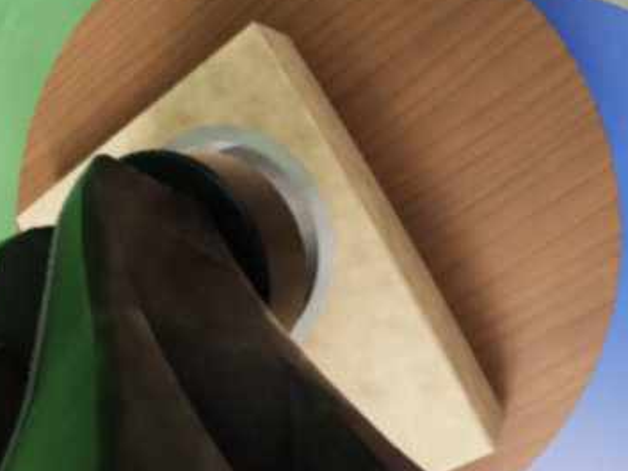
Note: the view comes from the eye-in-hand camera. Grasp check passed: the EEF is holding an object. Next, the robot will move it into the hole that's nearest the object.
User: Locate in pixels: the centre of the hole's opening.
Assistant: (217, 250)
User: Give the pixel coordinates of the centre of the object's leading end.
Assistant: (202, 265)
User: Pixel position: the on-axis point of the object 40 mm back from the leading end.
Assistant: (43, 301)
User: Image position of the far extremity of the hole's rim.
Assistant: (133, 268)
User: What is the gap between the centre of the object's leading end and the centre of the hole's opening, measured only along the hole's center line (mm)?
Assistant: 11.0 mm
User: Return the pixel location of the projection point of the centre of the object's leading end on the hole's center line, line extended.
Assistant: (186, 256)
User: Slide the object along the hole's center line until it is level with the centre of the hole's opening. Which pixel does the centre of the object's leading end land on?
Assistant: (232, 259)
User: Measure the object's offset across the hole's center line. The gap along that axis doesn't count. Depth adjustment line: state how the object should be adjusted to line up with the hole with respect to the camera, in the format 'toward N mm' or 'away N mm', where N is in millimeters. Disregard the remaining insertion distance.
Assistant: away 3.0 mm
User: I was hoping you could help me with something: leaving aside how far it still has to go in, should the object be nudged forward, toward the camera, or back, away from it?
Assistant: back
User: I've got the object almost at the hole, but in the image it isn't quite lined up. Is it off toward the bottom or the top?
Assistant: bottom
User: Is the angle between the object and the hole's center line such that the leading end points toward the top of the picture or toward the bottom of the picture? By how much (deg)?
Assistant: Up, 1 degree
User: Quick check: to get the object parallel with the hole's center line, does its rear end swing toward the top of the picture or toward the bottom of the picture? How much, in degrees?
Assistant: Up, 1 degree
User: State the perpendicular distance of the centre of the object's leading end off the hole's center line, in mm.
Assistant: 3.8 mm
